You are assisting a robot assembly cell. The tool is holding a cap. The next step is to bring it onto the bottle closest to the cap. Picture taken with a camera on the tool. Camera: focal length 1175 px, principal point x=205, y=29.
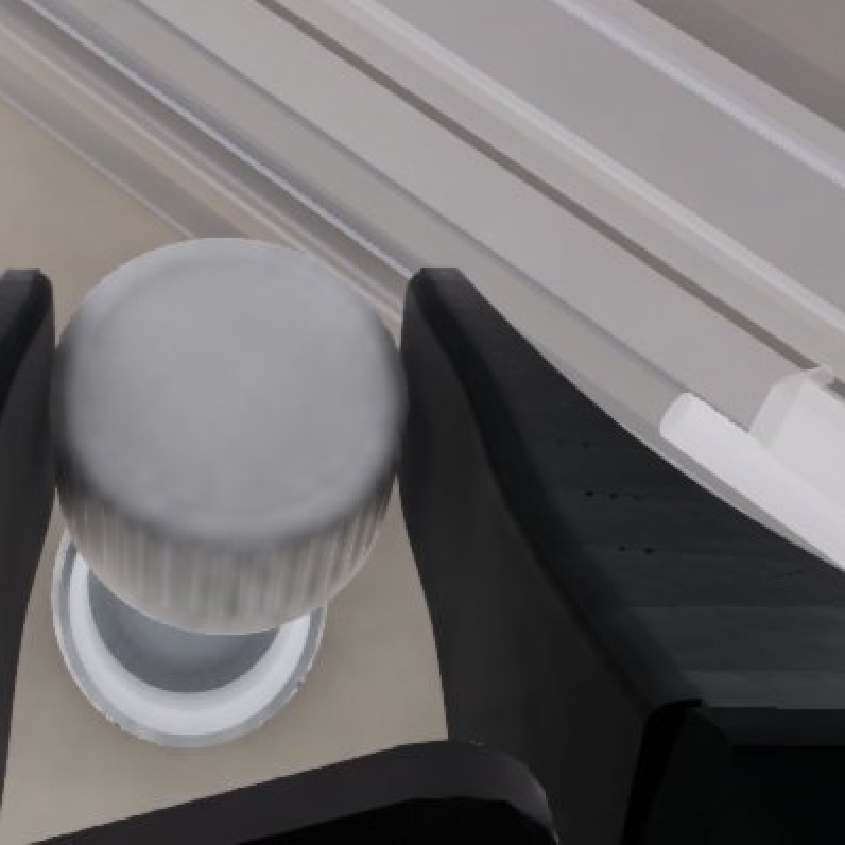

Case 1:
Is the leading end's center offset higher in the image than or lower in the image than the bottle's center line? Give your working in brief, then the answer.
Leading end at x=222, y=467, bottle at x=190, y=595
Gap along the axis ≈ 15.9 mm
Pushed straight on, it lands at x=218, y=474
Its miss has a component of 120.1 px up in the image
Scale that way ≈ 9.17 px/mm
Offset = 120.1 / 9.17 = 13.1 mm
Answer: Higher
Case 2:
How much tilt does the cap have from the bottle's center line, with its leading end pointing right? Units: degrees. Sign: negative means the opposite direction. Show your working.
Leading end at x=222, y=467
10 mm back along its center line: x=226, y=416
If it were straight, that would be at x=225, y=462
The difference has a component of 1.3 px right
At about 9.81 px/mm, that's 1.3 / 9.81 = 0.1 mm
Its rear end leans asin(0.1 / 10) = 1° that way, so its leading end points left
Answer: -1
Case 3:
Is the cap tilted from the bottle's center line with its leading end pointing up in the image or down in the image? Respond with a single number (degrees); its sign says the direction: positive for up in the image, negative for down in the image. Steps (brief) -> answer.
Leading end at x=222, y=467
10 mm back along its center line: x=226, y=416
If it were straight, that would be at x=225, y=462
The difference has a component of 46.1 px up in the image
At about 10.37 px/mm, that's 46.1 / 10.37 = 4.4 mm
Its rear end leans asin(4.4 / 10) = 26° that way, so its leading end points down in the image
Answer: -26
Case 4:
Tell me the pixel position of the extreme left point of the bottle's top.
x=57, y=595
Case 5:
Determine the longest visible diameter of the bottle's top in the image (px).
295 px
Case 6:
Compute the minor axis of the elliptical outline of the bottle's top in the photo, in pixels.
264 px
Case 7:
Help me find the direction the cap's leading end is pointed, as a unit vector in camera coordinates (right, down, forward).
[-0.03, 0.76, 0.65]
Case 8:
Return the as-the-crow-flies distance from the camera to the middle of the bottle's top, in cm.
15.2 cm
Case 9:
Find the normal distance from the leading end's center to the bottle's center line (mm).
13.5 mm
